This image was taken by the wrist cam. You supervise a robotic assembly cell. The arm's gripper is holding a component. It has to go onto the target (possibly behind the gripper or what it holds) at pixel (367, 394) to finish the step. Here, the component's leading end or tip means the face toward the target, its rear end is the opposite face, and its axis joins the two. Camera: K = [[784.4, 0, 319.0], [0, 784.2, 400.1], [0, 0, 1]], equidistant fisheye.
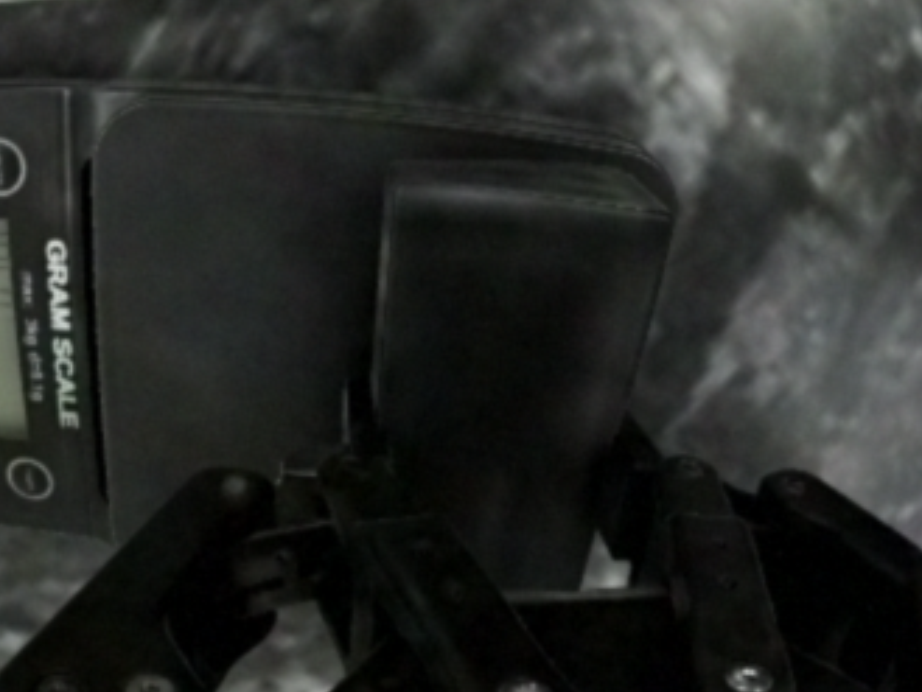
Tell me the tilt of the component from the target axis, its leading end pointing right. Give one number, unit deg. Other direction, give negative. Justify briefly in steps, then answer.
Leading end at (472, 428)
30 mm back along its center line: (493, 510)
If it were straight, that would be at (490, 509)
The difference has a component of 2.8 px right
At about 5.12 px/mm, that's 2.8 / 5.12 = 0.5 mm
Its rear end leans asin(0.5 / 30) = 1° that way, so its leading end points left
Answer: -1
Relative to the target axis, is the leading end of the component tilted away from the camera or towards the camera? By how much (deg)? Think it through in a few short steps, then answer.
If it were straight, the component would be seen about 32° from end-on
It's seen about 33° from end-on
Its rear end leans 33 - 32 = 1° away from the camera, so its leading end points towards the camera
Answer: Towards, 1°
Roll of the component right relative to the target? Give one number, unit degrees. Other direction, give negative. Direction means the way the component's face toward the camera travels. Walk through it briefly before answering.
Across its leading end, its midline runs from (366, 424) to (572, 432)
Matched to the target, that would run from (367, 420) to (571, 436)
So it's rolled about 2° left
Answer: -2
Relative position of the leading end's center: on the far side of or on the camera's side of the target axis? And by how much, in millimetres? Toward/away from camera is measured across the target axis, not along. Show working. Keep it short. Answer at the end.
Leading end at (472, 428), target at (367, 394)
Gap along the axis ≈ 7.8 mm
Pushed straight on, it lands at (468, 411)
Its miss has a component of 31.0 px away from the camera
Scale that way ≈ 3.75 px/mm
Offset = 31.0 / 3.75 = 8.3 mm
Answer: Far side, 8.3 mm
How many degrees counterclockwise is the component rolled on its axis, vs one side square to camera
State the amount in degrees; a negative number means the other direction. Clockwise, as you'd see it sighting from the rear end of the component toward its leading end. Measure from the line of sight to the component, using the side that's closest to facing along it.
-21
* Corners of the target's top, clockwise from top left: (87, 96), (692, 159), (563, 609), (114, 573)
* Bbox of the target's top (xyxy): [87, 96, 692, 609]
